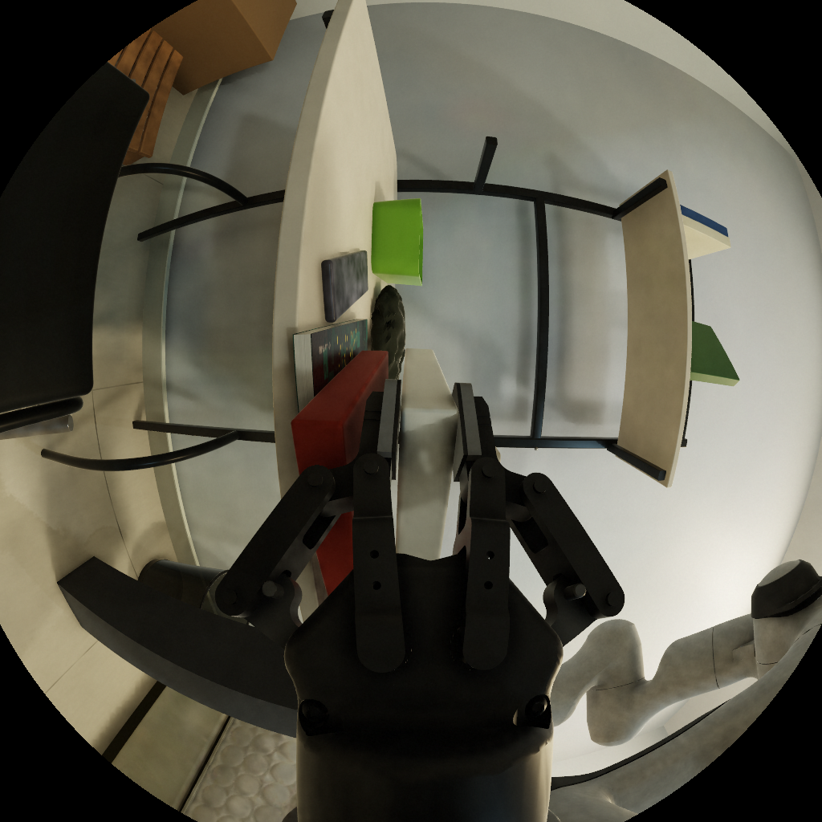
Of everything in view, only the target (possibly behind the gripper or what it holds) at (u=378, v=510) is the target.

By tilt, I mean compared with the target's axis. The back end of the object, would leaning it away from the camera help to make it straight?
No
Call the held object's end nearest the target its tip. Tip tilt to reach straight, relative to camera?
4° away from the camera.
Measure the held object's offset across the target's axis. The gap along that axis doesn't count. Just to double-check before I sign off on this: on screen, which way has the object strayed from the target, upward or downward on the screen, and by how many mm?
Upward, 5.8 mm
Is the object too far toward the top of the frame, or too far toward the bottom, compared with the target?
Too far toward the top
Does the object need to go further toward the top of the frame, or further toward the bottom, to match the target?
Further toward the bottom
